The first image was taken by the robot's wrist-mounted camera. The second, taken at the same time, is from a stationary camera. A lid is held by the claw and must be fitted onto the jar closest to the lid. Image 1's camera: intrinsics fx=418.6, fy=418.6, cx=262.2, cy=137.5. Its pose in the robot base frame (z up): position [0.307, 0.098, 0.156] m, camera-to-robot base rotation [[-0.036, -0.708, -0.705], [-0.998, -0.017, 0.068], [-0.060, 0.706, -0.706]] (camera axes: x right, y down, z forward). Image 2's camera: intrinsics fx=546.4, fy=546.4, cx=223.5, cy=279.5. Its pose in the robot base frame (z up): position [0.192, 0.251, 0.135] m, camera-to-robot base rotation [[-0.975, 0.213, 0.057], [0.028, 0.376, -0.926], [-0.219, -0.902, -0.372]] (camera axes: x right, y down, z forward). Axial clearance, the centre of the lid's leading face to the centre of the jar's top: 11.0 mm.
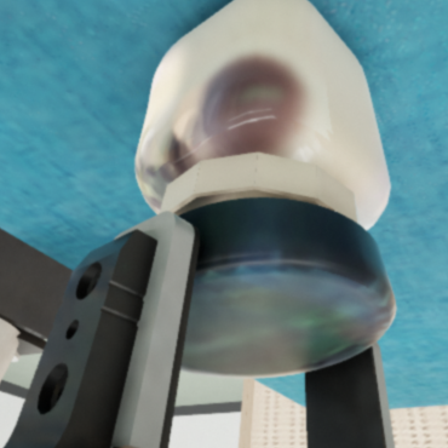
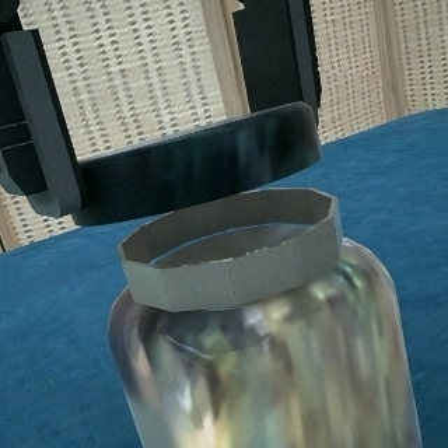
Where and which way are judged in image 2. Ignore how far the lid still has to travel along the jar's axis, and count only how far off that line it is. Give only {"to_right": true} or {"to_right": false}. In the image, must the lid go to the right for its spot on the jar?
{"to_right": true}
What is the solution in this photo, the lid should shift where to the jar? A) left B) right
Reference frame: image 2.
B
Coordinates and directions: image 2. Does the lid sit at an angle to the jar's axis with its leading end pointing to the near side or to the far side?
Near side
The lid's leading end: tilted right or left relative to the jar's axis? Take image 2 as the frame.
Right
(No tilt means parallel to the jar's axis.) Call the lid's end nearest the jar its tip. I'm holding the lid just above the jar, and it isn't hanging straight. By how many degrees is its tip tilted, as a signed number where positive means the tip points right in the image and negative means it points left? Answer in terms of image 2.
2.0°
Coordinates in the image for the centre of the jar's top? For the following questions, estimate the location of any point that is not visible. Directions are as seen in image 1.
[258, 251]
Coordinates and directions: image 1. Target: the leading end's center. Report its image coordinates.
[254, 278]
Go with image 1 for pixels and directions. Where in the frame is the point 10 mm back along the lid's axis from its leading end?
[255, 315]
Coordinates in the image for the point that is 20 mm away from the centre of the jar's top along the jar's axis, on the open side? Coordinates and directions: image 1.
[253, 321]
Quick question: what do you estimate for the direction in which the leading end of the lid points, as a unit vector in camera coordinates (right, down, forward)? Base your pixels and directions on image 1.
[-0.03, -0.68, 0.74]
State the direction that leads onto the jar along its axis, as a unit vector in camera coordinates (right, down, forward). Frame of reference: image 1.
[0.06, -0.71, 0.71]
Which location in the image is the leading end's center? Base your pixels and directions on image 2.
[196, 187]
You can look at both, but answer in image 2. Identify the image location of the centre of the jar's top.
[225, 221]
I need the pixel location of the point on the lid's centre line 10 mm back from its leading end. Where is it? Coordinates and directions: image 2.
[186, 150]
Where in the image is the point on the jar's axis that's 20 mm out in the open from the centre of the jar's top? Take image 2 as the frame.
[208, 149]
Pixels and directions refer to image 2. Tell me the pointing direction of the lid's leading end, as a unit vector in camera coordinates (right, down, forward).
[0.26, 0.92, 0.28]
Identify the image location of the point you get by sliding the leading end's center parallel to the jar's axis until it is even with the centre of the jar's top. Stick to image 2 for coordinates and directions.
[206, 226]
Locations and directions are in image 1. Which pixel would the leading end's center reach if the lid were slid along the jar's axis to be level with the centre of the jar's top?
[257, 242]
